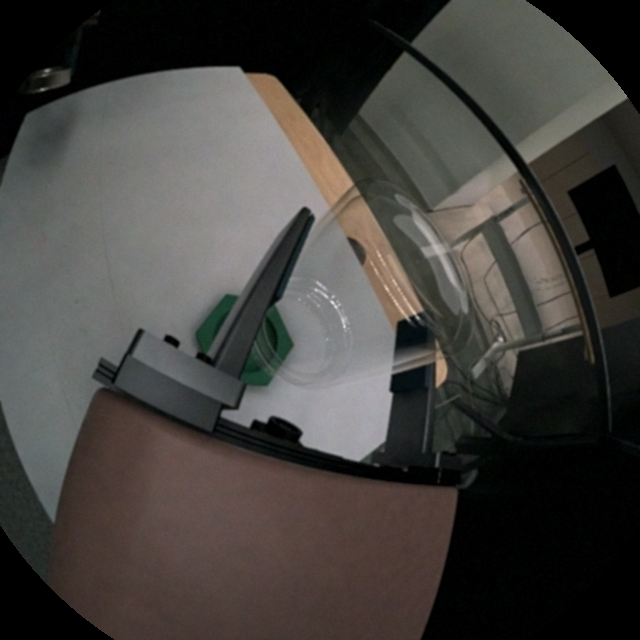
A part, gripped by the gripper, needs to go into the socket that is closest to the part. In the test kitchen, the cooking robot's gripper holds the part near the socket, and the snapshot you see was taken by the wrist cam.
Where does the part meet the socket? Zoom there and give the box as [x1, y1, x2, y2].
[140, 170, 480, 510]
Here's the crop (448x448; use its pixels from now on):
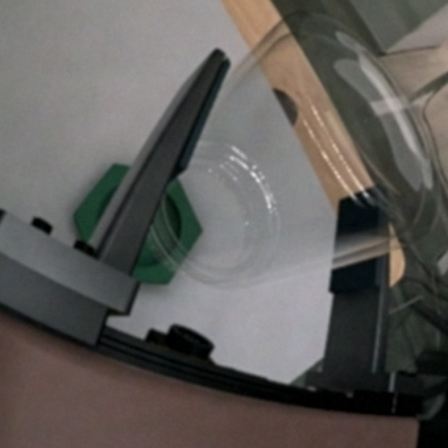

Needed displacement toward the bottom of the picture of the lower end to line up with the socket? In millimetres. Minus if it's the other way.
-14.9

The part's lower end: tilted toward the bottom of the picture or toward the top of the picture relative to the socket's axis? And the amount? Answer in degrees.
down, 8°

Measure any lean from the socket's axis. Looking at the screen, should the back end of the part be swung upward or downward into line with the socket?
downward

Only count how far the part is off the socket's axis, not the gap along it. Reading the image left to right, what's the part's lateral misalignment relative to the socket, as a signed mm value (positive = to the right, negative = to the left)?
+16.1 mm

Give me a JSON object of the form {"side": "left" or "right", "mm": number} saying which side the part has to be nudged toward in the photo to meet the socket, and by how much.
{"side": "left", "mm": 16.1}

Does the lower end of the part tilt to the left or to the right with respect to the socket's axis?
left
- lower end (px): (198, 220)
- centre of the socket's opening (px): (139, 223)
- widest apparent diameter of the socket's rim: 88 px
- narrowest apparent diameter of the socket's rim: 84 px
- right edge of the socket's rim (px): (181, 227)
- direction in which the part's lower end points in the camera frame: [-0.59, 0.35, 0.73]
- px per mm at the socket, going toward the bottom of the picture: 1.3
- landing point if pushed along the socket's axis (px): (159, 245)
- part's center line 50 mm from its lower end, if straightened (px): (242, 193)
